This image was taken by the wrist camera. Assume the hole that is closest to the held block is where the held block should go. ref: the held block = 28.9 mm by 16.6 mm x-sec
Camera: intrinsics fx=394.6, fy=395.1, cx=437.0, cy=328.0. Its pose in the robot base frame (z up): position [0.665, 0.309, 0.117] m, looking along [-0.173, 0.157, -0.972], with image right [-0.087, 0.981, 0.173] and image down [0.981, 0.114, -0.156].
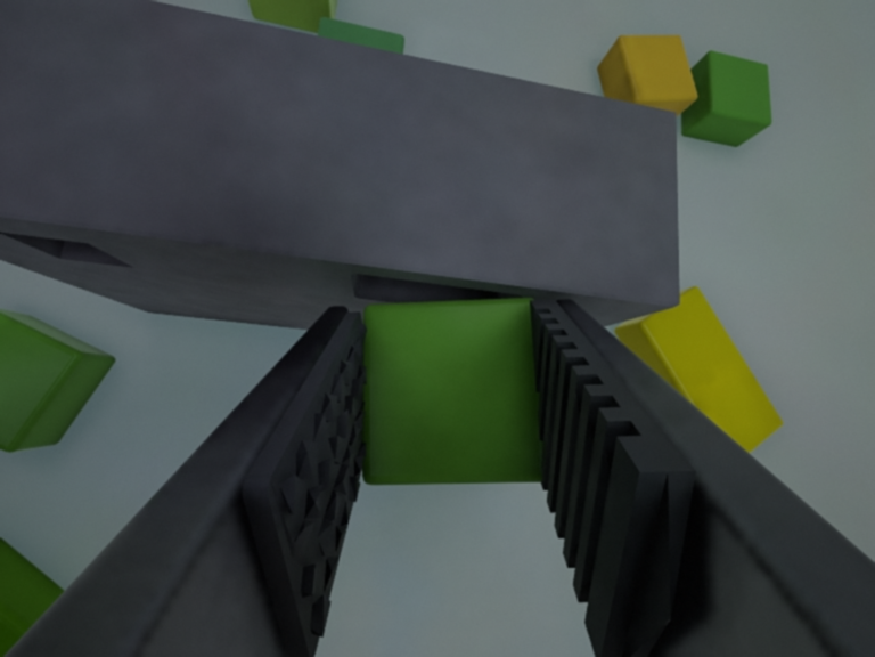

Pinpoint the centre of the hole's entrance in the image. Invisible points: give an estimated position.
[432, 296]

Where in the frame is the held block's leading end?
[450, 310]

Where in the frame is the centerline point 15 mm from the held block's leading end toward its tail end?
[453, 393]

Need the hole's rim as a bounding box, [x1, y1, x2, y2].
[350, 272, 525, 314]

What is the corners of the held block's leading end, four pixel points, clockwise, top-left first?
[361, 302], [538, 294], [522, 316], [381, 322]

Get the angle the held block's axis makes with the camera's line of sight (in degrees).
77°

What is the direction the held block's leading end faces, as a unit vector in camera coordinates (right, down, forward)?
[-0.03, -0.98, 0.18]

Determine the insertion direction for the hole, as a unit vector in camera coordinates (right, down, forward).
[0.09, -0.98, 0.17]

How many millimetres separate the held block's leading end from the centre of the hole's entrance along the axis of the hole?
2.5 mm

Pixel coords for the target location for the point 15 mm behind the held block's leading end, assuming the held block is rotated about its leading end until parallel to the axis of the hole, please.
[443, 392]

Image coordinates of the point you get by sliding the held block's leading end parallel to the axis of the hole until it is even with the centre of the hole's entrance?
[451, 297]

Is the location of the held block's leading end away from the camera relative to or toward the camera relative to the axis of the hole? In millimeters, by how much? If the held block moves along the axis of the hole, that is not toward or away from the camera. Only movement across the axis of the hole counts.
toward, 0.9 mm

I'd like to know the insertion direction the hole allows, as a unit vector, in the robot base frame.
[-1.00, 0.00, 0.00]

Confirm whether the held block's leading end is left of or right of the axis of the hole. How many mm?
right, 3.5 mm

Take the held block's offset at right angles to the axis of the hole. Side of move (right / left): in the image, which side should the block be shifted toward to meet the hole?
Left

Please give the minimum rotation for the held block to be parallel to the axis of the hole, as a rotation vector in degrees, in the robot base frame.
[0, 2, -6]

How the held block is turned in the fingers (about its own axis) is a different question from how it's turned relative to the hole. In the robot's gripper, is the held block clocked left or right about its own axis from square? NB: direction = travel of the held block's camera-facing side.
left

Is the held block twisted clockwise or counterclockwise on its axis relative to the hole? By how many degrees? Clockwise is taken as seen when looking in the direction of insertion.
counterclockwise, 13°

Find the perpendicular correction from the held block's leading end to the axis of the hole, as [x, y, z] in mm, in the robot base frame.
[0.0, -3.3, -1.5]

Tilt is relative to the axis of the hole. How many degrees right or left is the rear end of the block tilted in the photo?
6° right.
